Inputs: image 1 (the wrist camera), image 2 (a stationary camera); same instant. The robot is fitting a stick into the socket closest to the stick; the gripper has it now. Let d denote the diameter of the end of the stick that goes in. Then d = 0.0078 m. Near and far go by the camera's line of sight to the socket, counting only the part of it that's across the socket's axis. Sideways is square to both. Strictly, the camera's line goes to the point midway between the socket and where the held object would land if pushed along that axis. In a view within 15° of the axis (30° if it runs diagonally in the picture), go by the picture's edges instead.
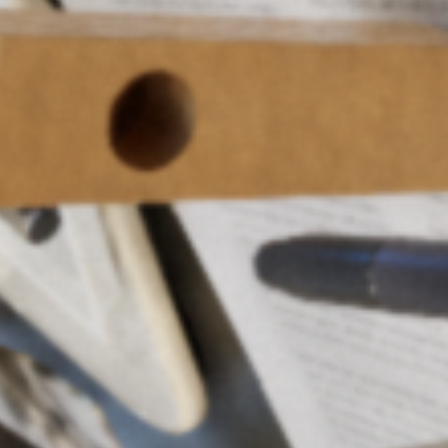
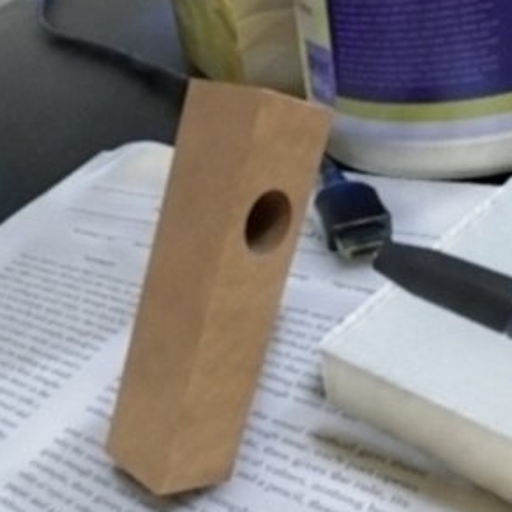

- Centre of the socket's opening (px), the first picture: (153, 121)
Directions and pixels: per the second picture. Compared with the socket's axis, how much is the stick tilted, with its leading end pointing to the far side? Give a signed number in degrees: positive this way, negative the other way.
-13
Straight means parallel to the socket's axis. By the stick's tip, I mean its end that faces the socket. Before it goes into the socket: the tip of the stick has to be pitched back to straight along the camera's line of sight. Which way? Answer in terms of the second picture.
Away from the lens
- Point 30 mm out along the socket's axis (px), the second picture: (406, 267)
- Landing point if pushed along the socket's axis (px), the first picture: (132, 196)
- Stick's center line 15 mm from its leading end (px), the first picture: (353, 271)
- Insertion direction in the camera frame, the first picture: [-0.59, -0.17, 0.79]
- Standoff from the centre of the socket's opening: 29.8 mm
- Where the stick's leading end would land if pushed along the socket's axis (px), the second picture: (236, 209)
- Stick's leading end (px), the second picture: (374, 253)
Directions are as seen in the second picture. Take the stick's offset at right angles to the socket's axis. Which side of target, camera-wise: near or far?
Near.
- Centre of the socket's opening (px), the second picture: (268, 223)
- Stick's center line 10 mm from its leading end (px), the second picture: (437, 278)
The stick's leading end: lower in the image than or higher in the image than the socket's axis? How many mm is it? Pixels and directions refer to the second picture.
Higher, 0.6 mm
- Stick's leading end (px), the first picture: (264, 262)
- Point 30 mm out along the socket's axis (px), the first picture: (288, 180)
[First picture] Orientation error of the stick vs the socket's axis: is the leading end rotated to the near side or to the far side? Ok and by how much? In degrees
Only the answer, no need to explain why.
0 deg
